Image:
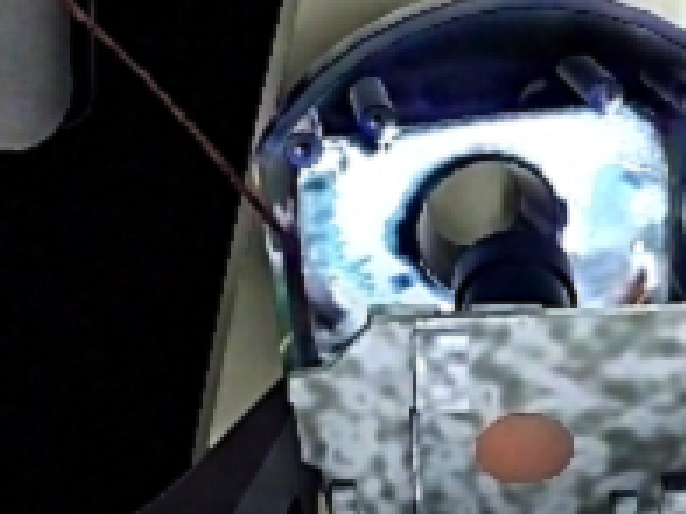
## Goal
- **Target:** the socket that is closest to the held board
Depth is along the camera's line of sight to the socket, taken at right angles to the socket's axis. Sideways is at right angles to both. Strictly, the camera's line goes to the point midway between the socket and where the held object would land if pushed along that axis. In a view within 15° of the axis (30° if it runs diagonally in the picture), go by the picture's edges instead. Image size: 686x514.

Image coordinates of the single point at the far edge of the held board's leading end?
(538, 319)
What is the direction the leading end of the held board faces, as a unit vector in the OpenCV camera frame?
[-0.02, -0.39, 0.92]
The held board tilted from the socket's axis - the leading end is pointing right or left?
Right
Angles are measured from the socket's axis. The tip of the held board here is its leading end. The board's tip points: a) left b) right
b
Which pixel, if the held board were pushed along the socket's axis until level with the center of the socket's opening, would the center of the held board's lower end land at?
(474, 203)
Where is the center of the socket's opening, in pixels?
(490, 232)
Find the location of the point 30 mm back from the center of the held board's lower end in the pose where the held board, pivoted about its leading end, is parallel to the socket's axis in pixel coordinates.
(572, 385)
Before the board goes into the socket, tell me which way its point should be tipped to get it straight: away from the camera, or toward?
Away
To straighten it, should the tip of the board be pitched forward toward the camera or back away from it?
The tip should be pitched back away from the camera.
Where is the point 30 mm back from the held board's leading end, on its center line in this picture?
(523, 429)
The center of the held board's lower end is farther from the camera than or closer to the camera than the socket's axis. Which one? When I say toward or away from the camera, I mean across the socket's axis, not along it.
Closer
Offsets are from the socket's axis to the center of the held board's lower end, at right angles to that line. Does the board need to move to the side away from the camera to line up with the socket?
Yes
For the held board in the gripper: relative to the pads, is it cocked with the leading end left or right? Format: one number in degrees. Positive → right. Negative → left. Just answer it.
-0.9
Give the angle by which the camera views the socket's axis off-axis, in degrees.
25.1°
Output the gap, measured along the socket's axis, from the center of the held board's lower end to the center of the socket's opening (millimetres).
28 mm
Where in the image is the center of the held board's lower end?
(514, 277)
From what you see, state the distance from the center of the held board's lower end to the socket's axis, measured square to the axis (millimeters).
6 mm
